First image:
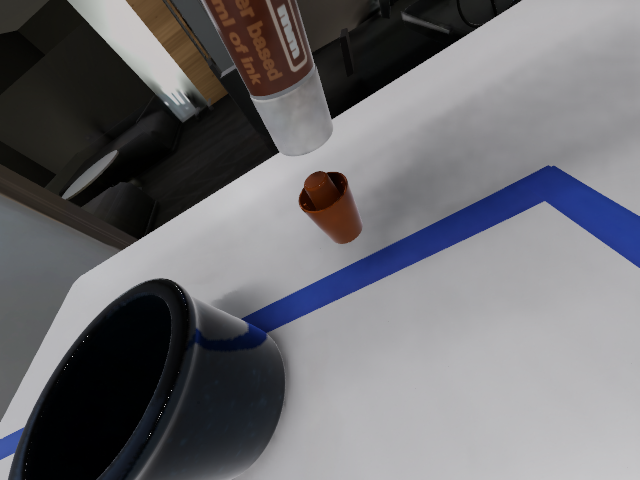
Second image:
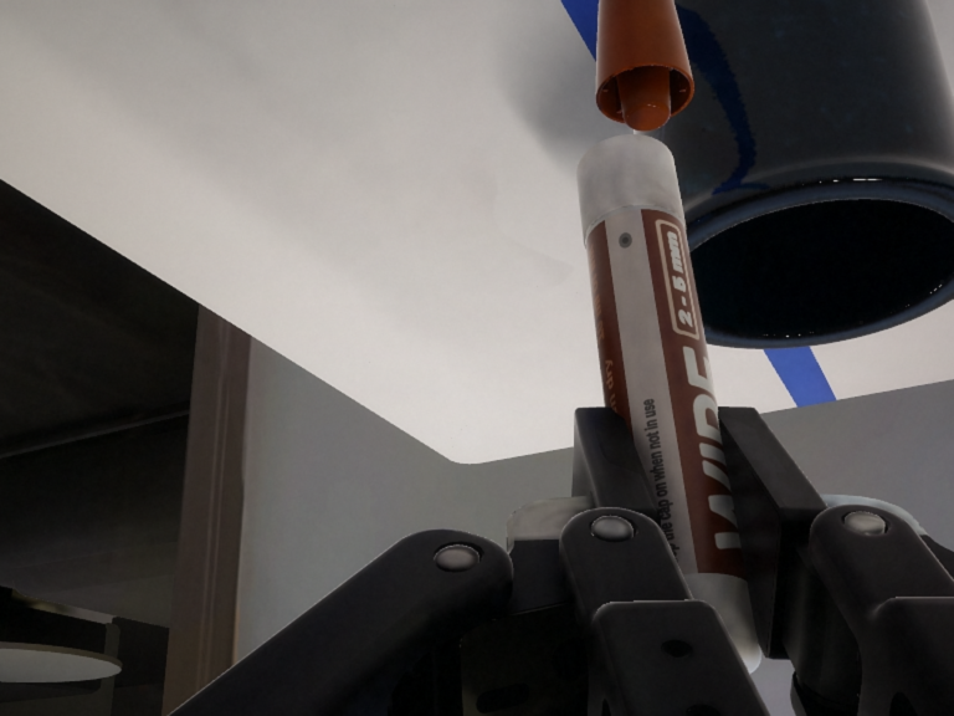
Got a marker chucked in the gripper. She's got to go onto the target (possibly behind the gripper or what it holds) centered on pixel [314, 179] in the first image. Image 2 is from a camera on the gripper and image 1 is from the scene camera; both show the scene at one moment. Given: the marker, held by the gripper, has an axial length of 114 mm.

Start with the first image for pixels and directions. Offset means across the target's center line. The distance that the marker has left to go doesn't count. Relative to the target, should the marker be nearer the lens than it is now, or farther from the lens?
Nearer
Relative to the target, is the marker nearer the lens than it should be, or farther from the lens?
Farther
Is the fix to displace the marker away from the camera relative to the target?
No
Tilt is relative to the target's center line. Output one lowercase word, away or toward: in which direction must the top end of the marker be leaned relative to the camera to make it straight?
away
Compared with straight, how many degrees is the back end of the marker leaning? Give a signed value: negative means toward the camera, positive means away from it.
-5.0°
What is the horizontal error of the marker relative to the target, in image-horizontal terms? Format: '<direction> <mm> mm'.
right 4.1 mm
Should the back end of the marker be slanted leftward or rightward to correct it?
It should be slanted leftward.
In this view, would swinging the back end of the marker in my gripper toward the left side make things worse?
No
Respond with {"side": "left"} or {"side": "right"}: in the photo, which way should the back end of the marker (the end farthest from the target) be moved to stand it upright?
{"side": "left"}
